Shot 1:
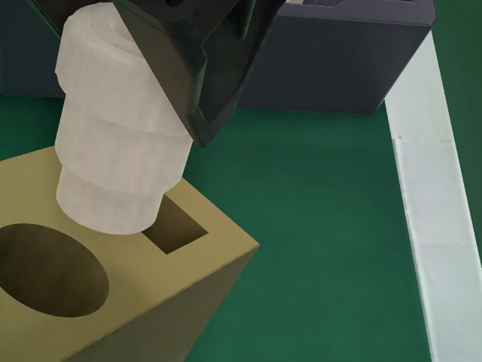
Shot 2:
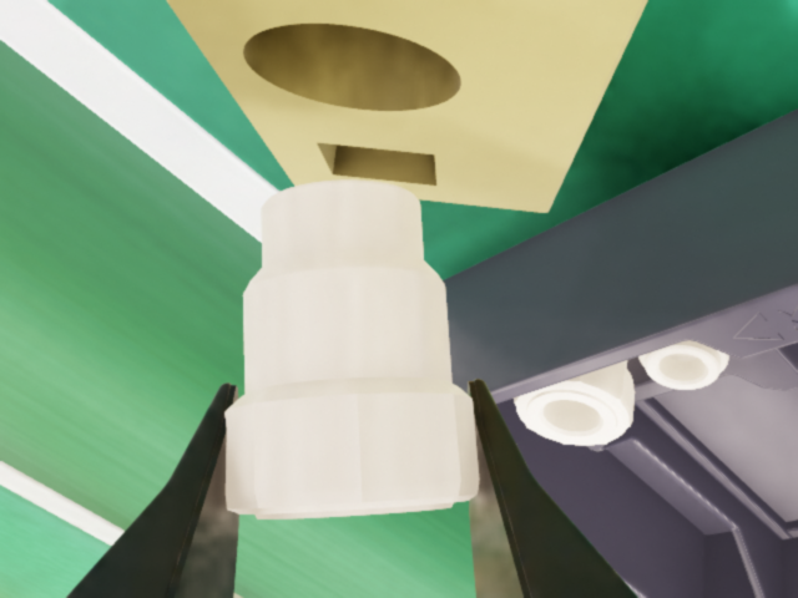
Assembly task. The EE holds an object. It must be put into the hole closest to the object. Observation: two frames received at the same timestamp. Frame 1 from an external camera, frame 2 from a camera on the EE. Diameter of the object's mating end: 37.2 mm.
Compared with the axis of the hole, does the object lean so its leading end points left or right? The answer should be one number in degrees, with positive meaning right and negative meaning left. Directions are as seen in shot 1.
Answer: 12

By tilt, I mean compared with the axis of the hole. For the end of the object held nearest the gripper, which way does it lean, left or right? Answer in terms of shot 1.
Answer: left

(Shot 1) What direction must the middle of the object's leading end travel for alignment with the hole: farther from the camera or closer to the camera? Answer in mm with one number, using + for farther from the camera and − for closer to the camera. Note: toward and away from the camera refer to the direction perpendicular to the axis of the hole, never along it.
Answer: -11.2

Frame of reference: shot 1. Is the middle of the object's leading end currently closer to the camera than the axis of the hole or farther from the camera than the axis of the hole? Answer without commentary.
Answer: Farther
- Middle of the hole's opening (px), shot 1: x=48, y=268
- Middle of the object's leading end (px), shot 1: x=106, y=205
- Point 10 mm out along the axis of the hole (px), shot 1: x=61, y=243
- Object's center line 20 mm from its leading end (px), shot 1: x=122, y=147
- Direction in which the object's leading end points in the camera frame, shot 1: [-0.29, 0.83, 0.47]
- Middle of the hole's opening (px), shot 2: x=352, y=72
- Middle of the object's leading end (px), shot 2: x=341, y=206
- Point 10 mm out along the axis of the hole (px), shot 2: x=345, y=126
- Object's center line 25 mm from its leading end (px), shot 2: x=347, y=336
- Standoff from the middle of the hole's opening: 21.5 mm
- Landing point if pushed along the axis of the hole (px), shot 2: x=355, y=97
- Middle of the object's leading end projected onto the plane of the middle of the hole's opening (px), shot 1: x=77, y=257

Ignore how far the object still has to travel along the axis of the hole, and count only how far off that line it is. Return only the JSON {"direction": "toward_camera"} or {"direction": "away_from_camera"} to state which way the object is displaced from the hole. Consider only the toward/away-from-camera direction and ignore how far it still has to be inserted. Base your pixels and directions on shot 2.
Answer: {"direction": "away_from_camera"}

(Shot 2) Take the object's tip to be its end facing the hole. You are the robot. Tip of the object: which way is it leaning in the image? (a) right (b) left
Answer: b
